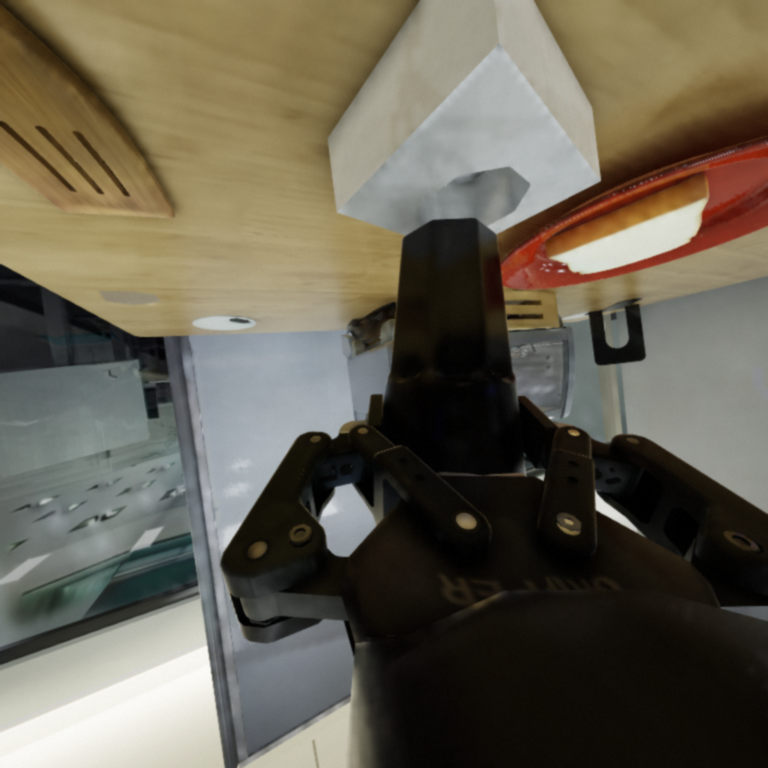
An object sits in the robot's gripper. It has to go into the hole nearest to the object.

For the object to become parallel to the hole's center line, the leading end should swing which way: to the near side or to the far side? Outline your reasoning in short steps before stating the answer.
If it were straight, the object would be seen about 66° from end-on
It's seen about 61° from end-on
Its tail end leans 66 - 61 = 5° to the near side, so its leading end points to the far side
Final answer: Near side
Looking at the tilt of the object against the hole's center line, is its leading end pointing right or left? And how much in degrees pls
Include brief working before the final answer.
Leading end at [446, 245]
50 mm back along its center line: [447, 332]
If it were straight, that would be at [457, 332]
The difference has a component of 9.5 px left
At about 1.83 px/mm, that's 9.5 / 1.83 = 5.2 mm
Its tail end leans asin(5.2 / 50) = 6° that way, so its leading end points right
Final answer: Right, 6°
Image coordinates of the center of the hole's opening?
[470, 207]
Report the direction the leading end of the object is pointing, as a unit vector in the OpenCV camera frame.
[0.01, -1.00, 0.06]
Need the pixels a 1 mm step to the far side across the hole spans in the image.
1.0
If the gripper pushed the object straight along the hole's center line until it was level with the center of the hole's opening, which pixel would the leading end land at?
[442, 214]
